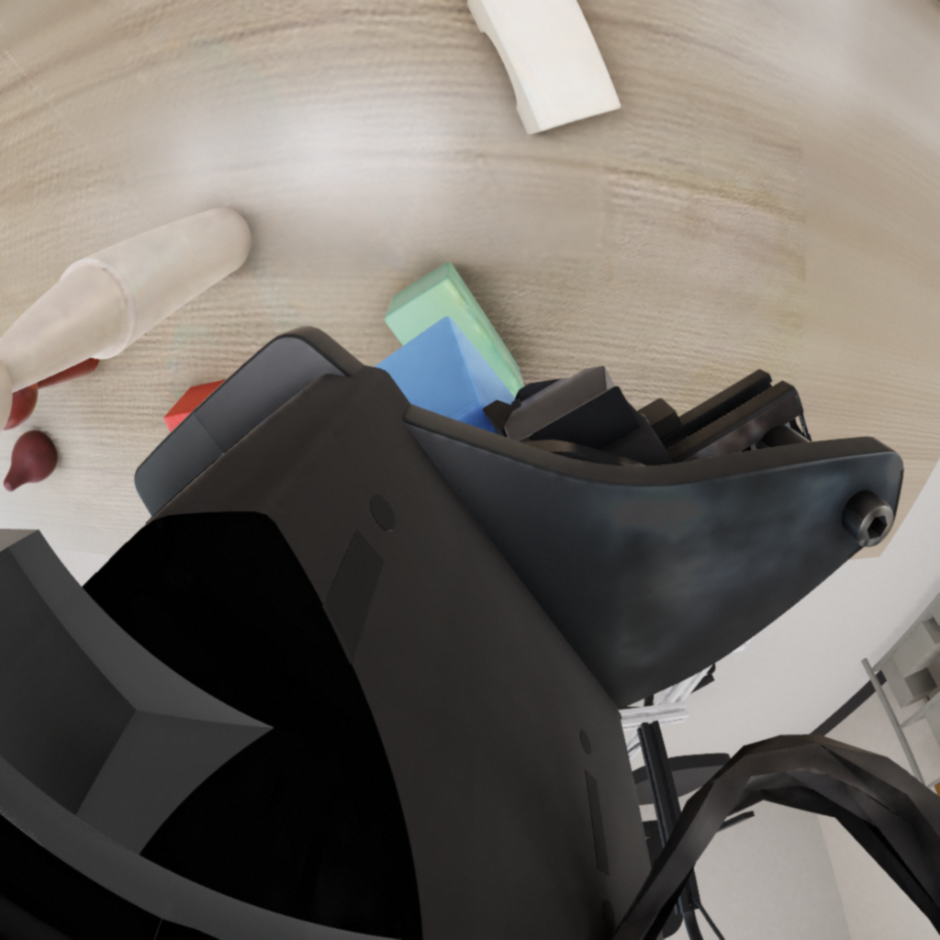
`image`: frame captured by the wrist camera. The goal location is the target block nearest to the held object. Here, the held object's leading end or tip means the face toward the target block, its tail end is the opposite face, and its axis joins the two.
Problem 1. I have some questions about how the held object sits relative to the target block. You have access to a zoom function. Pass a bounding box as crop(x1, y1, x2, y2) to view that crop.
crop(180, 90, 760, 670)
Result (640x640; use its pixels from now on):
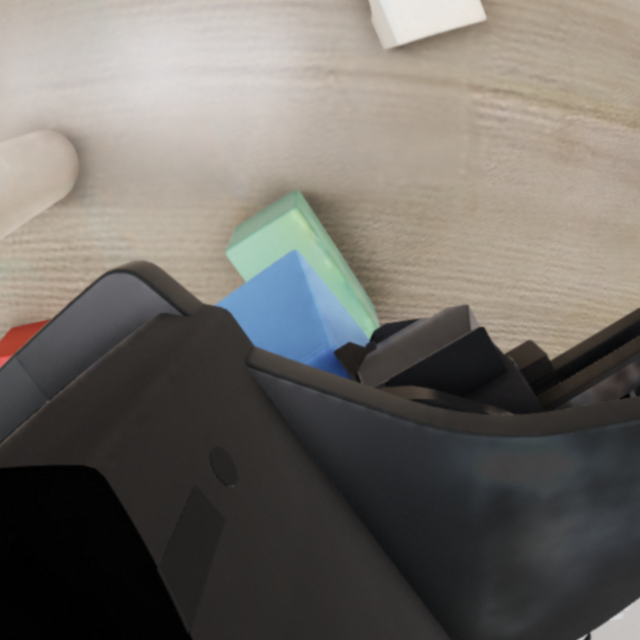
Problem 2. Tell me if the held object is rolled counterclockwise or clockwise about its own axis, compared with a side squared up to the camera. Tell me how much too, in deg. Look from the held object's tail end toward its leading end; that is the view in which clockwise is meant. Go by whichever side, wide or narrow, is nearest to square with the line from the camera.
counterclockwise, 19°
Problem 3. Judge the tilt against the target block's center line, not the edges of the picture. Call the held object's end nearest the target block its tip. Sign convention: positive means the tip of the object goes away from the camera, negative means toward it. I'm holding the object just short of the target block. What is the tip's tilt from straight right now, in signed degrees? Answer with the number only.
-9
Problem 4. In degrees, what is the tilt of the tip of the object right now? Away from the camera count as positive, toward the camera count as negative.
-9°
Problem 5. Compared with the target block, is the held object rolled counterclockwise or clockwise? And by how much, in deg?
counterclockwise, 1°
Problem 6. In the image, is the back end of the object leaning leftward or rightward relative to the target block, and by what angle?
Rightward, 9°
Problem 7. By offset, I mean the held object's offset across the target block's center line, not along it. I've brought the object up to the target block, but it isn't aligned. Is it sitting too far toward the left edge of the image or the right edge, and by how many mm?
The right edge, 2 mm
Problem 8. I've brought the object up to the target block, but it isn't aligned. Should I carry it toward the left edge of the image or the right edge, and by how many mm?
The left edge, 2 mm
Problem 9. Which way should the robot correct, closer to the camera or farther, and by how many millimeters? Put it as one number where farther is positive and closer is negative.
+13 mm
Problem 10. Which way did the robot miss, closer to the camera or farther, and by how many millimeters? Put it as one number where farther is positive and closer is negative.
-13 mm
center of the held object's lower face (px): [321, 379]
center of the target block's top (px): [307, 297]
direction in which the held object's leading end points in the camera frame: [-0.20, -0.70, 0.69]
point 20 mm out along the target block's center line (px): [308, 323]
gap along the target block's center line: 73 mm
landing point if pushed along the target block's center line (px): [312, 261]
